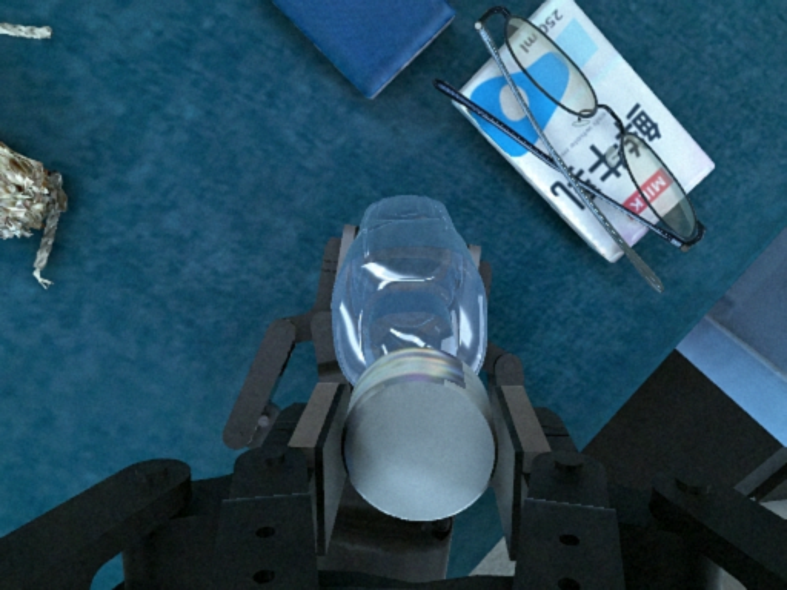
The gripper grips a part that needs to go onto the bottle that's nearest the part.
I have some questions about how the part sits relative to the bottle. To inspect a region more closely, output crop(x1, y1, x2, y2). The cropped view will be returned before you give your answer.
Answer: crop(310, 250, 570, 510)
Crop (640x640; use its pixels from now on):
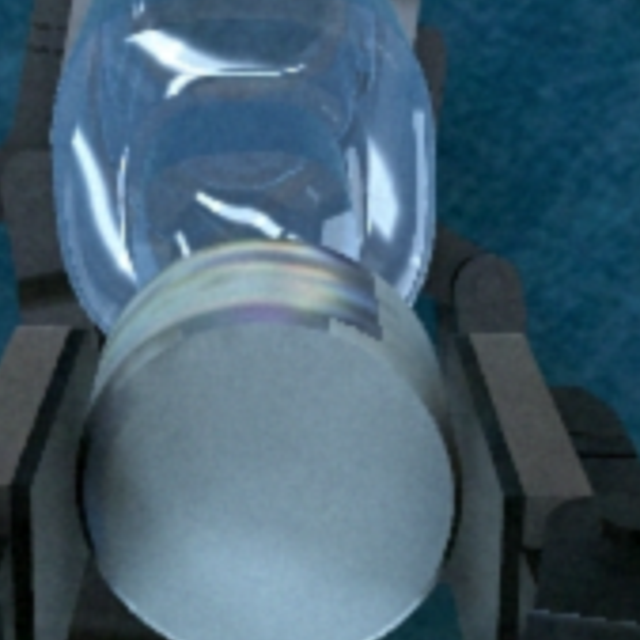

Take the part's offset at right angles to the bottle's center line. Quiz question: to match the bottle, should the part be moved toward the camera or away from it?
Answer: Toward it

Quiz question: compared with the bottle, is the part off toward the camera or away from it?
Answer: Away from it

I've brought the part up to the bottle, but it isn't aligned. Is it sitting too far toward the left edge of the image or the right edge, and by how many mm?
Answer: The right edge, 2 mm
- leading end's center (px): [269, 405]
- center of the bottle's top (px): [246, 263]
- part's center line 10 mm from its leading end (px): [269, 454]
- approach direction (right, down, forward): [0.02, -0.27, 0.96]
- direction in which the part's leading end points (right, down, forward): [0.04, -0.27, 0.96]
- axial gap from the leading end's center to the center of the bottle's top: 28 mm
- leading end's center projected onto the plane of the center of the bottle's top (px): [263, 293]
